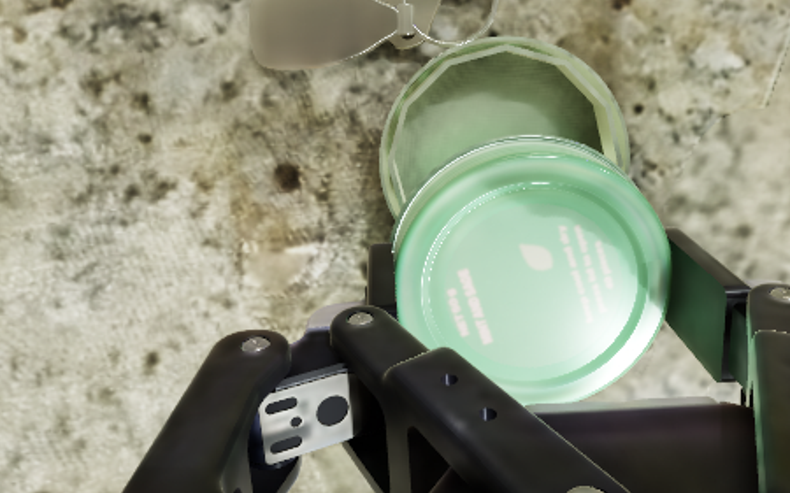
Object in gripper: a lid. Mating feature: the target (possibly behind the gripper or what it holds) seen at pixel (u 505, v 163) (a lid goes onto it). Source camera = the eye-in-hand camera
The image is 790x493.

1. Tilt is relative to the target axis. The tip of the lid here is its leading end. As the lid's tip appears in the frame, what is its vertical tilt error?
Tip tilted up
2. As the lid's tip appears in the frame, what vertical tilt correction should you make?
Tip tilted down
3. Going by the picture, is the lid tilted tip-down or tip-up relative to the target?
tip-up
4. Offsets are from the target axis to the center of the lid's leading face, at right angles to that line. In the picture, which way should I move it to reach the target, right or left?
left
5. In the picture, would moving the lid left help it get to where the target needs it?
Yes
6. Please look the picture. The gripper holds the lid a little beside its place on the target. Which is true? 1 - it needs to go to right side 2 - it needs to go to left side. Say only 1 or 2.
2
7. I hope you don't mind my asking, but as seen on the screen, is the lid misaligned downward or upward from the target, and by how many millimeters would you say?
Downward, 27.1 mm
